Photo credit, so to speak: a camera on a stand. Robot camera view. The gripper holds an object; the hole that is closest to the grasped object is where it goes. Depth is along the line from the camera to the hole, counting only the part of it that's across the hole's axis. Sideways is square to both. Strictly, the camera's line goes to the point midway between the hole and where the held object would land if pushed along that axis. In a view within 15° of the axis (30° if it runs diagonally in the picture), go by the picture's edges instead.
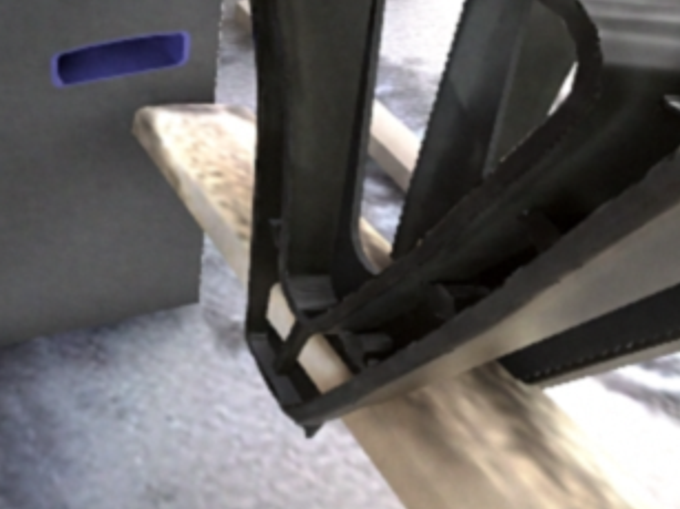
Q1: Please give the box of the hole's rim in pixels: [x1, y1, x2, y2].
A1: [57, 34, 184, 84]
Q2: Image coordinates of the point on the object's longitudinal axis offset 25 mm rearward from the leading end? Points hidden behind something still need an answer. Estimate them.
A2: [264, 202]
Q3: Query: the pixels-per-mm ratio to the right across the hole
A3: 5.8
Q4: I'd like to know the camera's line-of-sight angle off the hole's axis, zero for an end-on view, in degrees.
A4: 36
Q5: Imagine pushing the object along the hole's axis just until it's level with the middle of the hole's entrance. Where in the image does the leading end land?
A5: [179, 104]
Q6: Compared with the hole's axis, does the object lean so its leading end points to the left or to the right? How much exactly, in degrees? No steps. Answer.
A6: 3 degrees left
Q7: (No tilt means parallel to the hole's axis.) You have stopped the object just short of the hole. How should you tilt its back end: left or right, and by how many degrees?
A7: Left, 3°
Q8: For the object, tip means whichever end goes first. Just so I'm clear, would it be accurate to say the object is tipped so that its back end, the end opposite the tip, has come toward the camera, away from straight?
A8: Yes
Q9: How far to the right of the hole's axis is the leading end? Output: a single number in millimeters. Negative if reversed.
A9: 3.5
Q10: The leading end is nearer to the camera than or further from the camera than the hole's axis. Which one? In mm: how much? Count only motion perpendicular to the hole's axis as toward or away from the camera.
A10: 16.2 mm further
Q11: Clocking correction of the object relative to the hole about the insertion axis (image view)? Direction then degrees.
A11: CCW 12 deg
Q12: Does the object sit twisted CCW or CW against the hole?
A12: It sits twisted 12° CW.
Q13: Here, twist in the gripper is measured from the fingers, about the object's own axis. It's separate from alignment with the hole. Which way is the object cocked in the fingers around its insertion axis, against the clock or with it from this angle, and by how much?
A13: Against the clock, 3°
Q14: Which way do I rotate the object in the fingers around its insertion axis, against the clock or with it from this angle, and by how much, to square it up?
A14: With the clock, 3°
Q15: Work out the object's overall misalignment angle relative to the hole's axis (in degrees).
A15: 4
